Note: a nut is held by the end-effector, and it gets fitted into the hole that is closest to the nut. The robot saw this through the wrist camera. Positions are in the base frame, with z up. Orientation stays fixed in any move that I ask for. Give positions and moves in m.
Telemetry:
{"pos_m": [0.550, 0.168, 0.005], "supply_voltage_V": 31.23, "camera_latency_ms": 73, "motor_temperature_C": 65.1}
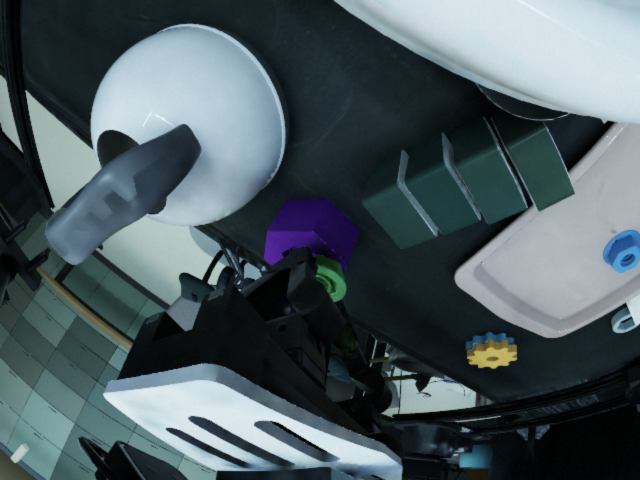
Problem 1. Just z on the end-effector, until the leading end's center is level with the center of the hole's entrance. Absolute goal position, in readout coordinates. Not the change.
[0.550, 0.168, -0.001]
